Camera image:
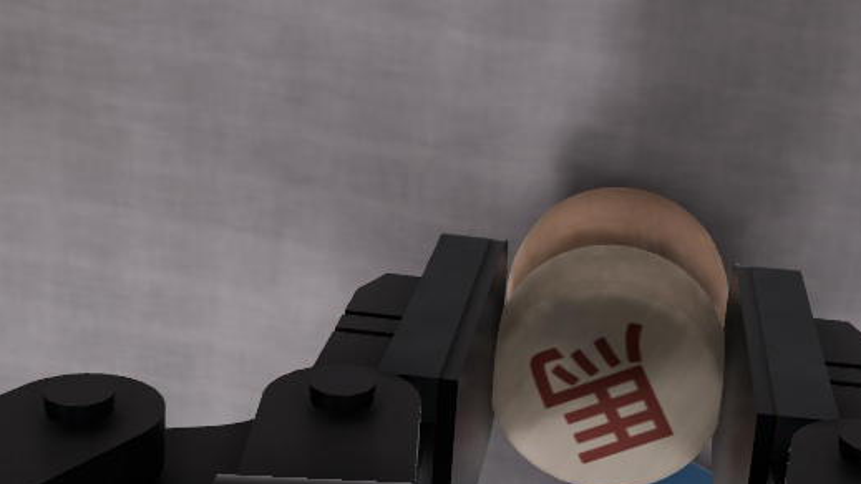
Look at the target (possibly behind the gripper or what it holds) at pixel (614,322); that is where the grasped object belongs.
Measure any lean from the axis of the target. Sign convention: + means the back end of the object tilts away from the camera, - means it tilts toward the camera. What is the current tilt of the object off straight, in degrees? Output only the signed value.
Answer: -1.8

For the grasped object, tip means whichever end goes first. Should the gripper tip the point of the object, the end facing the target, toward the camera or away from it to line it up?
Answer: Toward the camera

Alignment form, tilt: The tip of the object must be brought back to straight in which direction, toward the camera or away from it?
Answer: The tip must be brought back 1.8° toward the camera.
